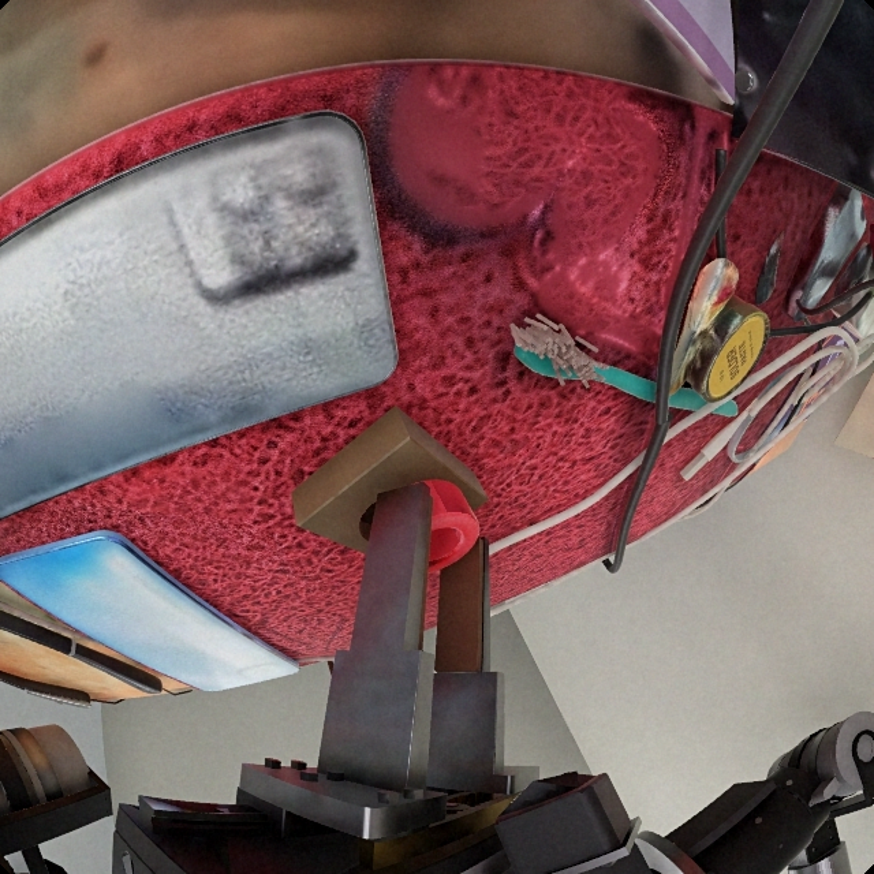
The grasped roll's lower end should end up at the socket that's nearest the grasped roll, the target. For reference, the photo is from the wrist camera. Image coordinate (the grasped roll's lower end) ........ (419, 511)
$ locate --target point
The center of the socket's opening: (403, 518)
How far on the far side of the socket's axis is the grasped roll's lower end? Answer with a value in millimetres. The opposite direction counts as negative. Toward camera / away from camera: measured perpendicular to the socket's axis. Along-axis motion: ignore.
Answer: -2.4
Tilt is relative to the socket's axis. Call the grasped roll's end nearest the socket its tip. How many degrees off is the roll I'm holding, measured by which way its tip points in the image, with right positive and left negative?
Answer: -2°
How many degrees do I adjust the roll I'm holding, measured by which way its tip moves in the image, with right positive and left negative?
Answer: 2°
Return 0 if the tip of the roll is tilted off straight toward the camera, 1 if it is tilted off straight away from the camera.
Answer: 1
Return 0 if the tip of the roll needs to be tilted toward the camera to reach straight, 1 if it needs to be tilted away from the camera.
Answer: 0
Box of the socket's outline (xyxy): [359, 487, 446, 545]
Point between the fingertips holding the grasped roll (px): (438, 522)
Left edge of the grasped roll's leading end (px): (377, 529)
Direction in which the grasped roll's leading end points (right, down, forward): [-0.36, -0.61, 0.71]
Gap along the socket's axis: 1.5 mm
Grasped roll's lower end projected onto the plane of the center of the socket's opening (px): (418, 508)
